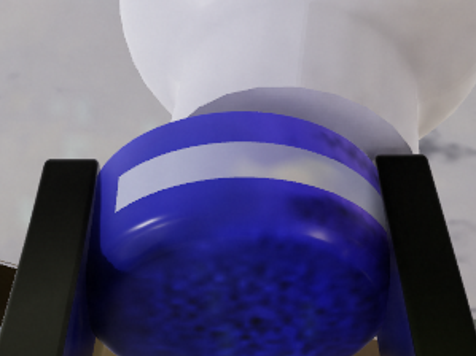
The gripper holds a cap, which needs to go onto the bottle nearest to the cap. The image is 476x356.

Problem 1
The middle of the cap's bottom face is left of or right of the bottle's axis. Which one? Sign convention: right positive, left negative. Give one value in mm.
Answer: -6.7

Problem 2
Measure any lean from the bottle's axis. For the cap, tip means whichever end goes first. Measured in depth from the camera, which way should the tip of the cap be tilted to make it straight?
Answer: Away from the camera

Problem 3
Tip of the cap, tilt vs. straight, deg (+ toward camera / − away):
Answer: 5°

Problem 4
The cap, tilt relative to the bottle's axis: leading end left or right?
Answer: Left

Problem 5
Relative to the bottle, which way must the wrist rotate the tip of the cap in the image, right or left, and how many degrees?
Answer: Right, 7 degrees
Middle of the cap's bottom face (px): (238,206)
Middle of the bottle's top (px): (289,186)
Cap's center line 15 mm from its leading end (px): (238,309)
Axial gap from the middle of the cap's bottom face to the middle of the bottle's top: 4.0 mm
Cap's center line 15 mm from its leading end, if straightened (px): (224,301)
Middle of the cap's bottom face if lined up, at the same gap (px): (287,208)
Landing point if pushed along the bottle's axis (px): (241,184)
